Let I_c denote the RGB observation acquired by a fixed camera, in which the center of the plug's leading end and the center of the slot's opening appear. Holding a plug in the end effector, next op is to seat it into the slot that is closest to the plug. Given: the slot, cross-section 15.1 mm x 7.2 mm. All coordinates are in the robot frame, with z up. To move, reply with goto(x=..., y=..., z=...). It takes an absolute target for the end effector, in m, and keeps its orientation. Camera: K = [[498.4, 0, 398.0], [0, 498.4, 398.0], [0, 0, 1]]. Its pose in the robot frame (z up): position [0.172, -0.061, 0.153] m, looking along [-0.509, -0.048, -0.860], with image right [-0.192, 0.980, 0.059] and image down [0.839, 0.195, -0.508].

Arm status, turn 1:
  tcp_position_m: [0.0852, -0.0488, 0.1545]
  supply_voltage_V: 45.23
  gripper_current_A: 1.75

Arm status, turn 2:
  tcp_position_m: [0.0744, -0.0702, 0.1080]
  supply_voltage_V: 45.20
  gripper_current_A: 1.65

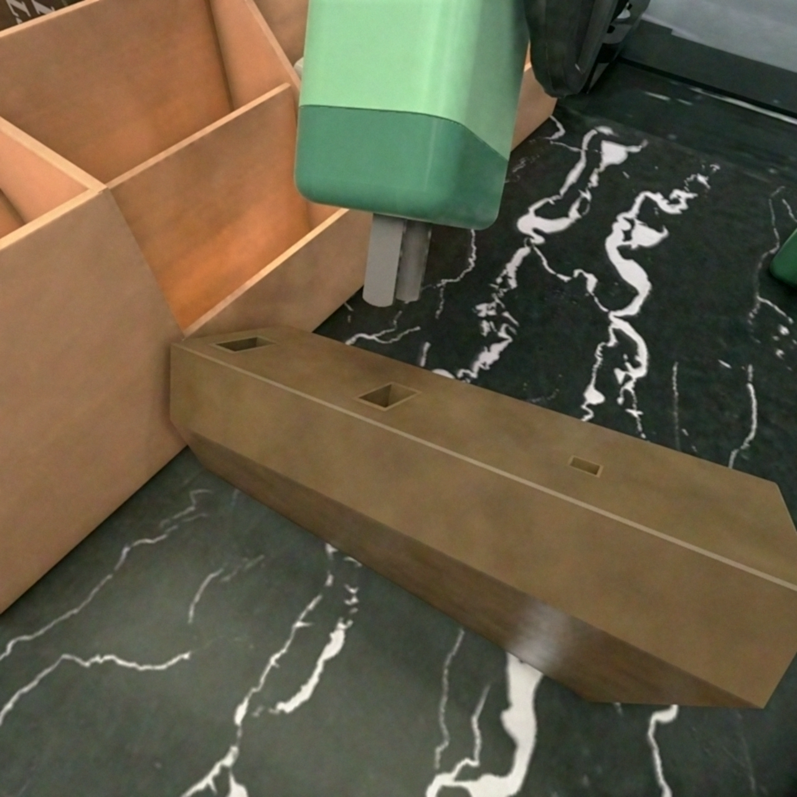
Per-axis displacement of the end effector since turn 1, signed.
[-0.0108, -0.0214, -0.0465]
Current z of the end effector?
0.1080
